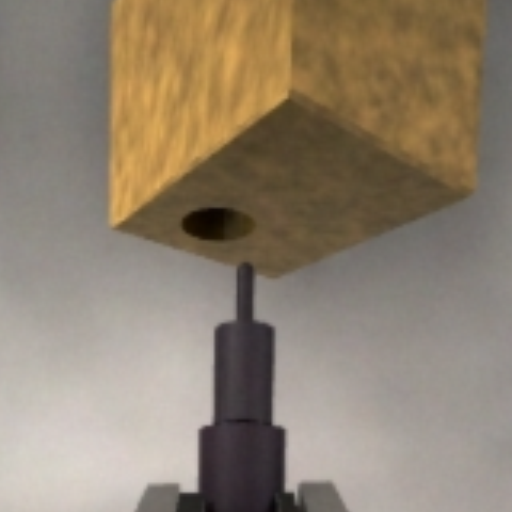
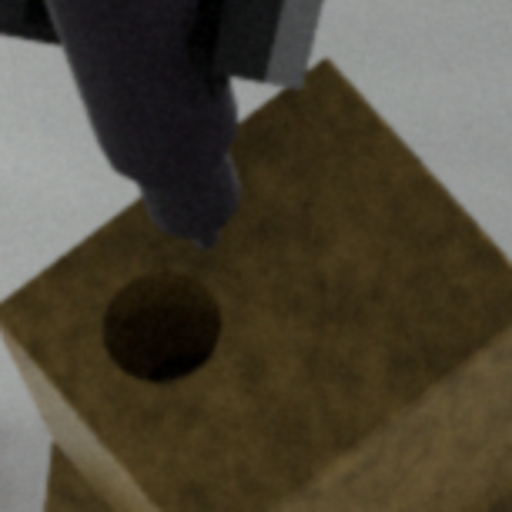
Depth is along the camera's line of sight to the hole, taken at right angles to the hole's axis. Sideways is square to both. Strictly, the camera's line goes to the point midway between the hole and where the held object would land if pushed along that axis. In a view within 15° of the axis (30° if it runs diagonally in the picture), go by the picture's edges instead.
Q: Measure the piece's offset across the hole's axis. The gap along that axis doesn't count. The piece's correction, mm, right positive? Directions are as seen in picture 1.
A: -3.7 mm
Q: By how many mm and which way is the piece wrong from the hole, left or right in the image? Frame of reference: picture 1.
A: 3.7 mm right
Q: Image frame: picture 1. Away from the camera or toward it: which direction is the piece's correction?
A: Away from the camera.
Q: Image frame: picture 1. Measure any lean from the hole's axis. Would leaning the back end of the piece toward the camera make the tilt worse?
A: Yes
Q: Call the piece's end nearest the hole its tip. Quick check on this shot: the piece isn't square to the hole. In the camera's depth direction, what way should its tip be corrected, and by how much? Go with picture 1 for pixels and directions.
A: Toward the camera, 2°
